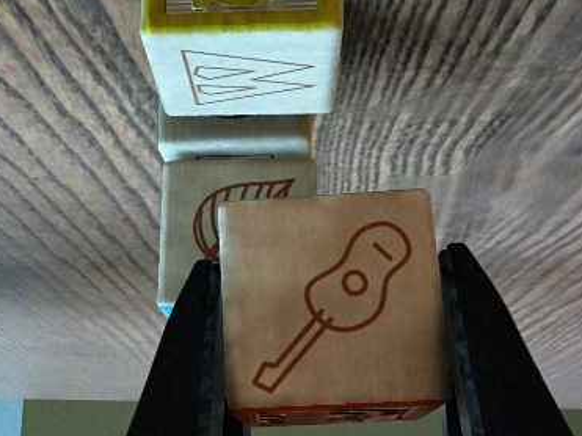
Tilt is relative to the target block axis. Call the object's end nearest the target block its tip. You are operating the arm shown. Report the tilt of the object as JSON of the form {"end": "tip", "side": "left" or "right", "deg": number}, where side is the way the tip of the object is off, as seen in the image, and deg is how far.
{"end": "tip", "side": "left", "deg": 3.6}
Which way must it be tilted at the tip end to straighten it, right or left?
right
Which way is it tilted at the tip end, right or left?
left
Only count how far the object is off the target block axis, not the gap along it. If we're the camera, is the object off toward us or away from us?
away from us
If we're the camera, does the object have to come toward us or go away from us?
toward us
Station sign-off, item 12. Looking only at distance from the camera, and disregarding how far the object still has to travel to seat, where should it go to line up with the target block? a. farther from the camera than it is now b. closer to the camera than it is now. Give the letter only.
b
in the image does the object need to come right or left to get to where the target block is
left
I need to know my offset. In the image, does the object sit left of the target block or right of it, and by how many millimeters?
Right of it, 11.8 mm
